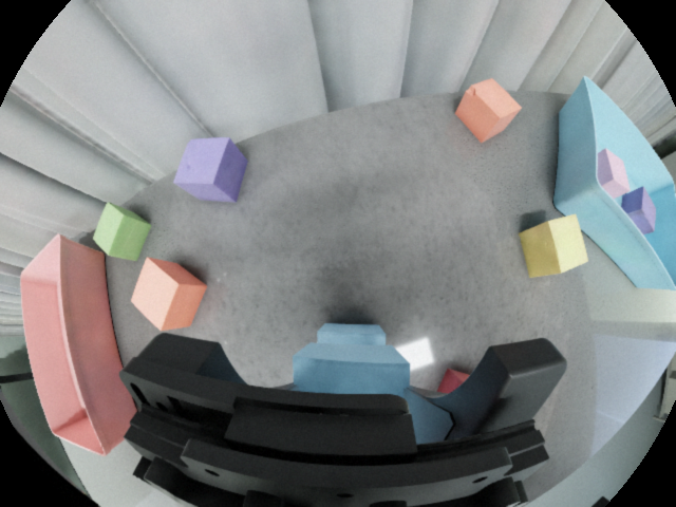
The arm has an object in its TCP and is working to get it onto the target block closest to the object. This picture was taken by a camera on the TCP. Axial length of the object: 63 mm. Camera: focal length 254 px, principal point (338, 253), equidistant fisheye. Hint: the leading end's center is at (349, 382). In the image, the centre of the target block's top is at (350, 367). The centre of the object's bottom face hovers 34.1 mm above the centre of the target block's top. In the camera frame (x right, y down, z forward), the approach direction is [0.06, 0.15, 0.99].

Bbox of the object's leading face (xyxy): [308, 342, 392, 417]
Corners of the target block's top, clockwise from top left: (317, 330), (386, 332), (382, 401), (316, 398)
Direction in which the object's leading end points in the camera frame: [0.06, 0.22, 0.97]
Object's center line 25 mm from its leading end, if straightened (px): (349, 395)
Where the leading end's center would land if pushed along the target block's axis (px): (350, 368)

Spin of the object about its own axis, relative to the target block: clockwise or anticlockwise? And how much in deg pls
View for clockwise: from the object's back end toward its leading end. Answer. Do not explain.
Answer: 0 degrees

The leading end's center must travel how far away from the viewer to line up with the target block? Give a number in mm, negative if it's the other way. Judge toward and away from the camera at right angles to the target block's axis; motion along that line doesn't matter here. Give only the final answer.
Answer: -1

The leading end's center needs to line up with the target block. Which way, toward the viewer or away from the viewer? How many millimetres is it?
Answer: Toward, 1 mm

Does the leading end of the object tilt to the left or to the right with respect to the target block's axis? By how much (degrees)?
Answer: 0 degrees

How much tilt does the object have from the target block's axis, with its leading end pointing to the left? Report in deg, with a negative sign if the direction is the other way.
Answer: 0

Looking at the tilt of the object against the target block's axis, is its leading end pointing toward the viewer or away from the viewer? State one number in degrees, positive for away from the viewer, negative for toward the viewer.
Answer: 4

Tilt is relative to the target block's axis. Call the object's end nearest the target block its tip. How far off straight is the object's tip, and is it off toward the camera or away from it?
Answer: 4°, away from the camera
